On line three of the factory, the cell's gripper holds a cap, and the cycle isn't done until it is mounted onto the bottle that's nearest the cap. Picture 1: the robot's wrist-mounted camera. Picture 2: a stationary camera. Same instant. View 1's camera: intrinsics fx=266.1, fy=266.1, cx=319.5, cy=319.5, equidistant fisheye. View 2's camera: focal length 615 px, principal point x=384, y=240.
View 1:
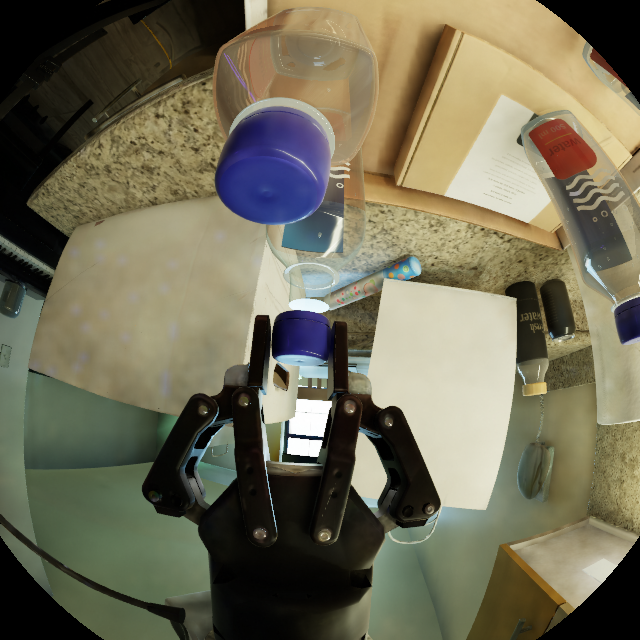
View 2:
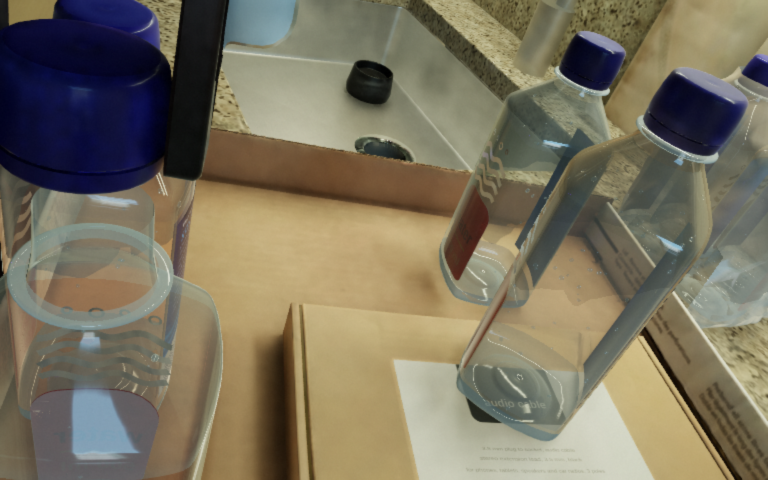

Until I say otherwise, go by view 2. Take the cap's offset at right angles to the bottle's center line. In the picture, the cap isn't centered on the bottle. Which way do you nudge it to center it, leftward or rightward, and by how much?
Rightward, 2.2 mm
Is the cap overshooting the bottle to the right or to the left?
left
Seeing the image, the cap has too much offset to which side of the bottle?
The left
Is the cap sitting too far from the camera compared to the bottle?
Yes
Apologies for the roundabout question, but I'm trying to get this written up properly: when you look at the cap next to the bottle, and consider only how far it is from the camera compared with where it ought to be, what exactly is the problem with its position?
It's too far from the camera
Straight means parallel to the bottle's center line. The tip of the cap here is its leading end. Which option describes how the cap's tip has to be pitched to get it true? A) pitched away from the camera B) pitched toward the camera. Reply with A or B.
A
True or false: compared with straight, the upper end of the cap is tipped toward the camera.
False
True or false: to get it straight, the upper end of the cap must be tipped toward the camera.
True
